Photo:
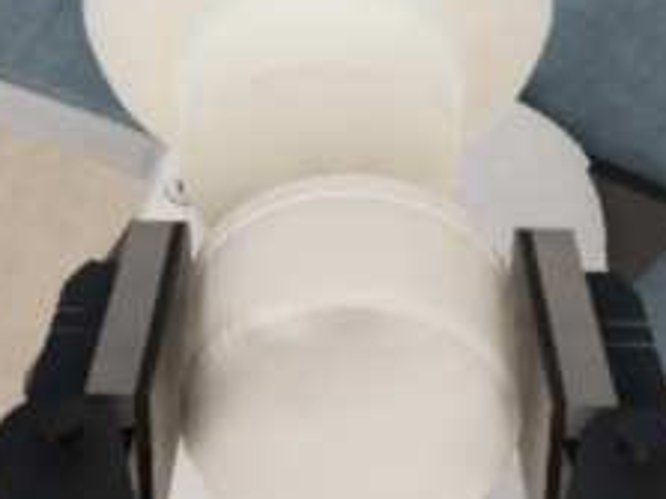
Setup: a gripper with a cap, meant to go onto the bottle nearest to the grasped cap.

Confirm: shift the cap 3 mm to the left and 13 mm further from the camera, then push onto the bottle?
Not yet. That move goes the wrong way. Swing the cap's back end 5.6 degrees further from the camera, pivoting on its leading end. Move the cap 3 mm to the left and 13 mm nearer to the camera. Then slide it straight on.
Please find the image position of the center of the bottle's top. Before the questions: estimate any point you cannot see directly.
(320, 170)
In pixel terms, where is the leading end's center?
(348, 303)
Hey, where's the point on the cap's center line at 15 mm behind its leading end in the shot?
(349, 393)
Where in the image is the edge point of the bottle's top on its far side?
(323, 270)
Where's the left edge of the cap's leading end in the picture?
(185, 304)
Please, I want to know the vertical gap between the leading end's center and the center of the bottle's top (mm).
10
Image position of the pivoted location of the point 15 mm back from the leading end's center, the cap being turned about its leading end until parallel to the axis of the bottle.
(352, 402)
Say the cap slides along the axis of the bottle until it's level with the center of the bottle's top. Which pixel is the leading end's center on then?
(347, 246)
